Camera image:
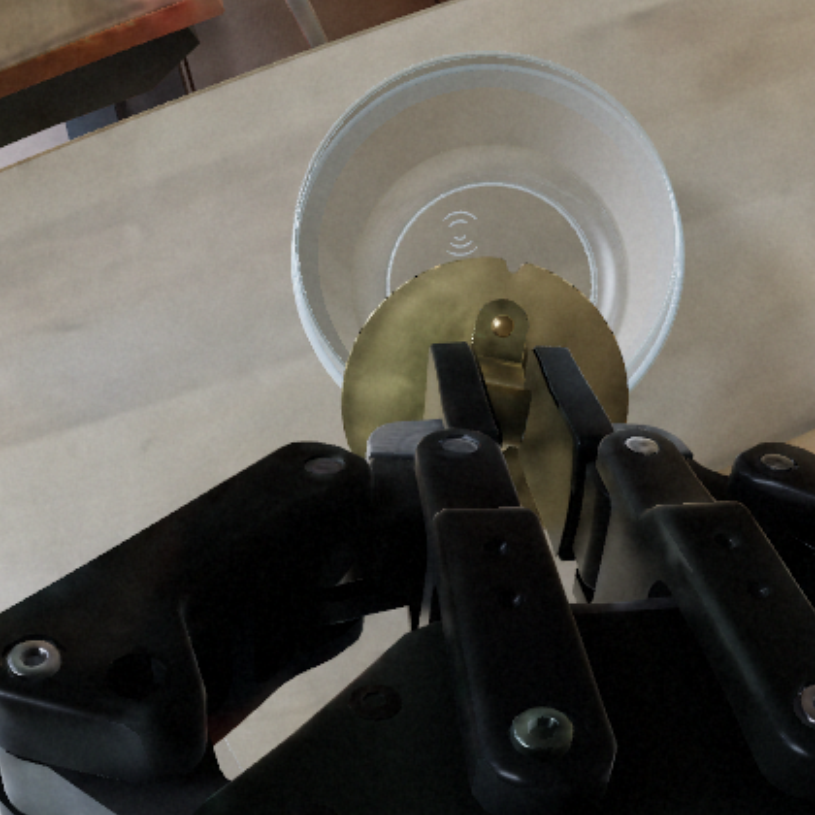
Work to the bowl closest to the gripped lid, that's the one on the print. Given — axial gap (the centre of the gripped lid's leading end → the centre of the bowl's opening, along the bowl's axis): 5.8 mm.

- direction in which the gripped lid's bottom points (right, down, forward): [0.11, 0.06, 0.99]
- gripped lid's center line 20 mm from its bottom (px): (492, 412)

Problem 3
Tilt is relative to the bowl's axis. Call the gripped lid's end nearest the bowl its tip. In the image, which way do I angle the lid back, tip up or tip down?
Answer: Tip down

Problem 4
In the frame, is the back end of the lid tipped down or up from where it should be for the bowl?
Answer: down
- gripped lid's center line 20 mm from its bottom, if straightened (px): (483, 396)
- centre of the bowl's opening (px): (485, 232)

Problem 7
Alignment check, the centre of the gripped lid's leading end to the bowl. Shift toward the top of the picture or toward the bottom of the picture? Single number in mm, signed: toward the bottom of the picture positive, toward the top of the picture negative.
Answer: -36.9
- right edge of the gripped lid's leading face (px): (627, 394)

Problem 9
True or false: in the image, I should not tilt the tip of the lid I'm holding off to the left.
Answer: True

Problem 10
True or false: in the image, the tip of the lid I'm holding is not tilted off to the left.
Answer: False
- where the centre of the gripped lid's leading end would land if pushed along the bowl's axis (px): (486, 402)
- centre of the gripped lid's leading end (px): (485, 401)
